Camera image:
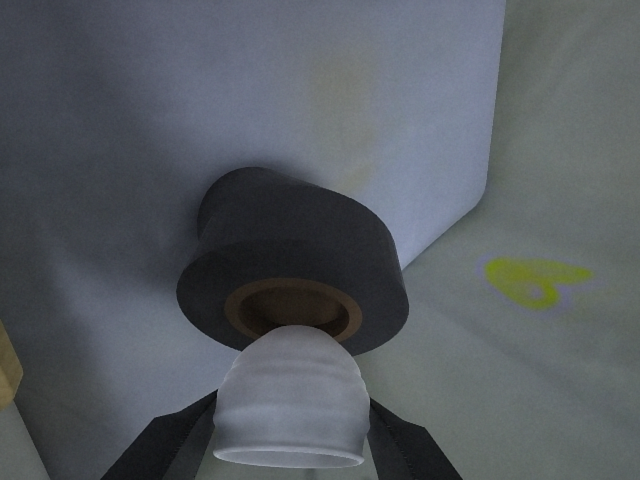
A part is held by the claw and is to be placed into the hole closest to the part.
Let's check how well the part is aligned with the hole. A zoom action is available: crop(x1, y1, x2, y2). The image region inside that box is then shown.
crop(130, 200, 410, 480)
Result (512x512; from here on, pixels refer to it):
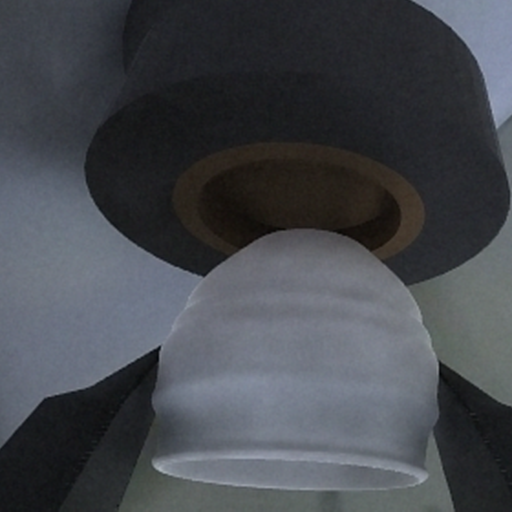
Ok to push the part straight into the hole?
No. Shift the part 3.8 mm left. Then slide it straight in.
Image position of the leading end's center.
(309, 255)
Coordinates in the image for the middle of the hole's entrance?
(299, 218)
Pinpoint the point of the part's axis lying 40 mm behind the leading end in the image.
(294, 446)
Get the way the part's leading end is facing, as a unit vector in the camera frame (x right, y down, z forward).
[0.03, -0.71, 0.71]
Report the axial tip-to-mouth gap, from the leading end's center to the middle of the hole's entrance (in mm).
10.0 mm
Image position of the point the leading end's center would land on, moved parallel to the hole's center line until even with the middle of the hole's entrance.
(313, 220)
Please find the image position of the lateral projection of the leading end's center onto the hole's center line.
(295, 253)
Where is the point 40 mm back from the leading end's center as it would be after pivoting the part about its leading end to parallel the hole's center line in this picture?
(292, 445)
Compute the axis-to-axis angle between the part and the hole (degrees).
1°
